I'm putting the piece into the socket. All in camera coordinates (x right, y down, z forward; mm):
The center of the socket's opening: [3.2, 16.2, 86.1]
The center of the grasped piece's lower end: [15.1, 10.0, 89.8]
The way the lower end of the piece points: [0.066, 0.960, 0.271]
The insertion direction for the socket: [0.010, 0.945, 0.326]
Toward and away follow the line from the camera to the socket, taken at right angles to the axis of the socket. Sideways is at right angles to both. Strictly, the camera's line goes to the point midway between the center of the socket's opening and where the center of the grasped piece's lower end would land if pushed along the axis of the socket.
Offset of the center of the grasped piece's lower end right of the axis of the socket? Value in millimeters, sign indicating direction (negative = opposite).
11.2

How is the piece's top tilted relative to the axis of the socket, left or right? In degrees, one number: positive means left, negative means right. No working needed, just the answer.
4

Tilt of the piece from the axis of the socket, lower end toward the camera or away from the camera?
Toward

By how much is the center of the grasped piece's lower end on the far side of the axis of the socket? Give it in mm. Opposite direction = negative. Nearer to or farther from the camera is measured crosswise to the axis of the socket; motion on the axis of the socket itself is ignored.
6.8
